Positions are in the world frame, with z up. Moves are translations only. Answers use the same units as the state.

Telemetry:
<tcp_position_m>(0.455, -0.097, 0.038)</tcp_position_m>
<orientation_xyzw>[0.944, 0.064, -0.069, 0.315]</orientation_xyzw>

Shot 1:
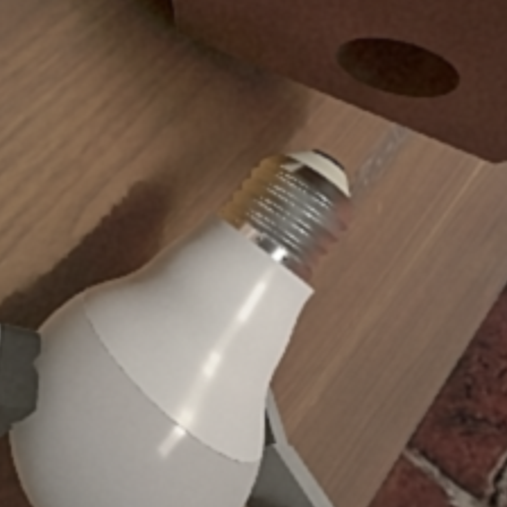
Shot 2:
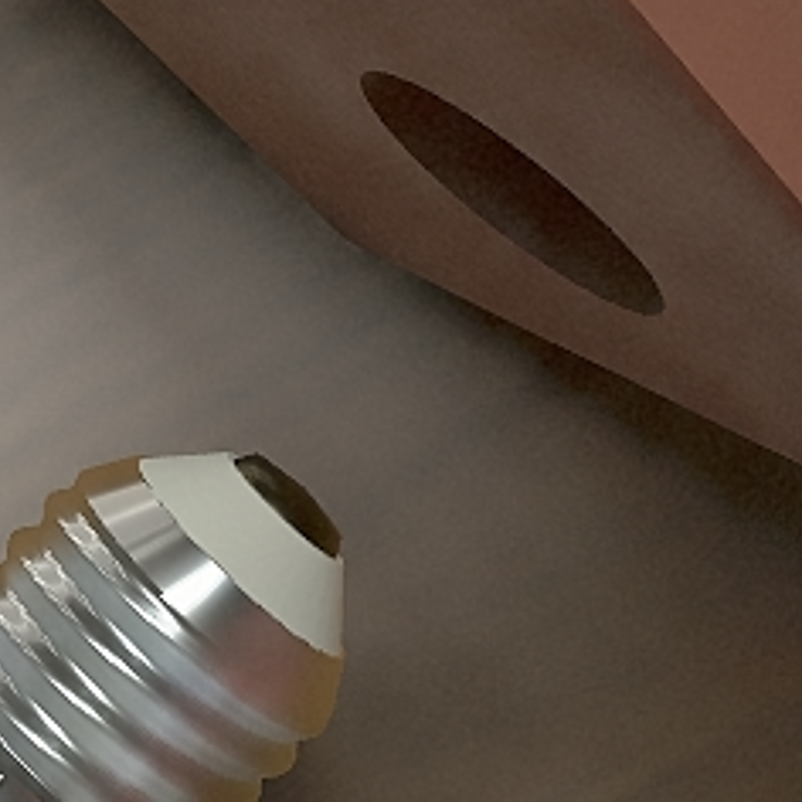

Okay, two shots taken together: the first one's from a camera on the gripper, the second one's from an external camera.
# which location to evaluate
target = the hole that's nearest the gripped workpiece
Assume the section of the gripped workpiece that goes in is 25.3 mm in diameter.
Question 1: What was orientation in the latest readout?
[0.944, 0.064, -0.069, 0.315]
